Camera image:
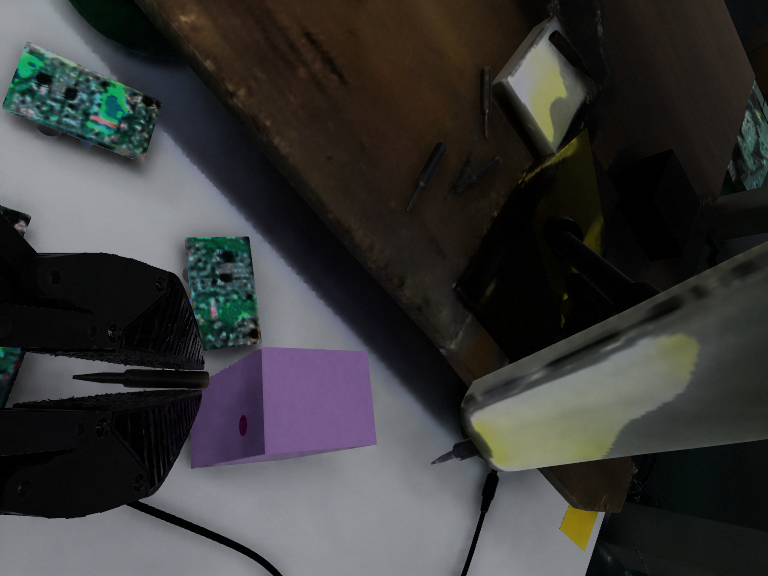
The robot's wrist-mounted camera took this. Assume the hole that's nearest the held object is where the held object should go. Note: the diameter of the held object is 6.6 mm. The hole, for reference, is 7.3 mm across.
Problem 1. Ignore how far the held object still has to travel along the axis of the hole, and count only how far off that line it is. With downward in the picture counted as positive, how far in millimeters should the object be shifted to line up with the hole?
+17.9 mm
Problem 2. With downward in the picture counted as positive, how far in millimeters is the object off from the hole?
-17.9 mm
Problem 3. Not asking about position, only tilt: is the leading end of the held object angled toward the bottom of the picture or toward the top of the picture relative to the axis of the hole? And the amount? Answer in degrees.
Down, 1.1°
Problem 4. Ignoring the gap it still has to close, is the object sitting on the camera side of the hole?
Yes
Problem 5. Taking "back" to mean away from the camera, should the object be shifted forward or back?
back
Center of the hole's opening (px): x=242, y=425
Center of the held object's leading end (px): x=206, y=380
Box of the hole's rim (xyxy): [239, 416, 246, 435]
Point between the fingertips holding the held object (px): x=191, y=379
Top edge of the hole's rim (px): x=243, y=416
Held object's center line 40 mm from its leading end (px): x=88, y=377
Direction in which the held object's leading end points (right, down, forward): [0.80, 0.13, 0.58]
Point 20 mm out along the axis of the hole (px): x=192, y=428
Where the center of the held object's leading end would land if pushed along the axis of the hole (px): x=247, y=380
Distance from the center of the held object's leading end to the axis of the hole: 18.2 mm
